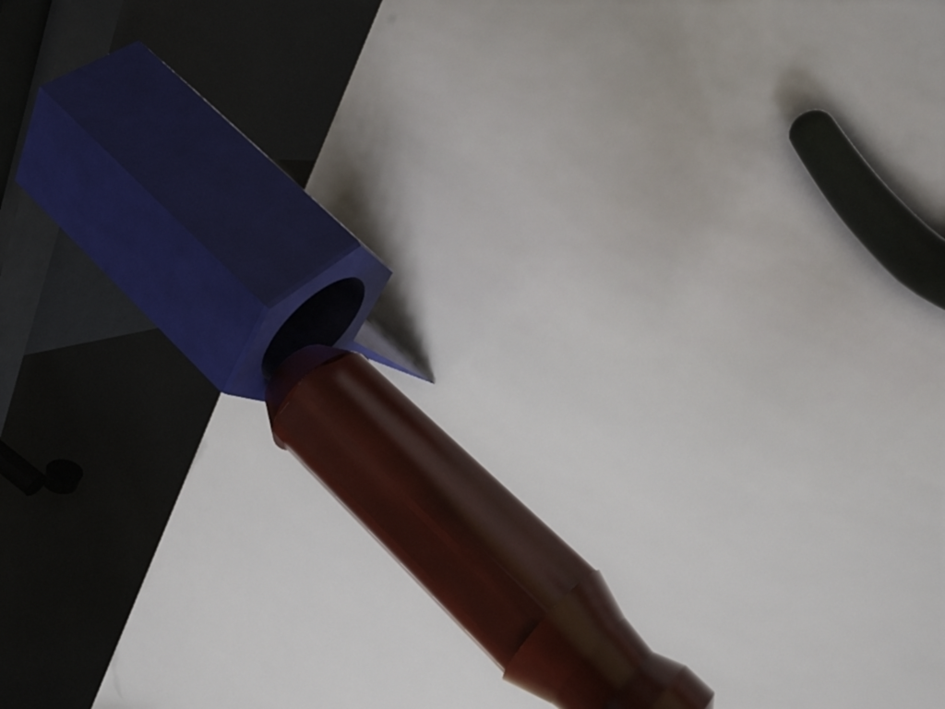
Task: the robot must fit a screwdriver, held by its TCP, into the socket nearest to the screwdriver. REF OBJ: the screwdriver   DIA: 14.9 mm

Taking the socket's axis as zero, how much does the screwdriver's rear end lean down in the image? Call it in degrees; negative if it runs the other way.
-0.7
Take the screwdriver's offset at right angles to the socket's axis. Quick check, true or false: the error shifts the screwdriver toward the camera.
False
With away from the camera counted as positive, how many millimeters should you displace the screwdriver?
-2.6 mm
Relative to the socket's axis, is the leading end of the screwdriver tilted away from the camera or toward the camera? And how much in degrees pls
away, 10.7 degrees
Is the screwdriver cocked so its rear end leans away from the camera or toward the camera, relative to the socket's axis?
toward
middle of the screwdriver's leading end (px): (293, 372)
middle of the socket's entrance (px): (314, 330)
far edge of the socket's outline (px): (330, 347)
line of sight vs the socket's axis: 68.0 degrees
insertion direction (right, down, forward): [-0.72, -0.66, 0.23]
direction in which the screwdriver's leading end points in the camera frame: [-0.70, -0.59, 0.40]
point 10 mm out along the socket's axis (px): (372, 385)
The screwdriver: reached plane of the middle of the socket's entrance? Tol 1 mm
yes
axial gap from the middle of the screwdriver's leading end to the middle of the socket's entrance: 1.0 mm
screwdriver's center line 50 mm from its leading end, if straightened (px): (600, 675)
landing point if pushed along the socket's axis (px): (288, 367)
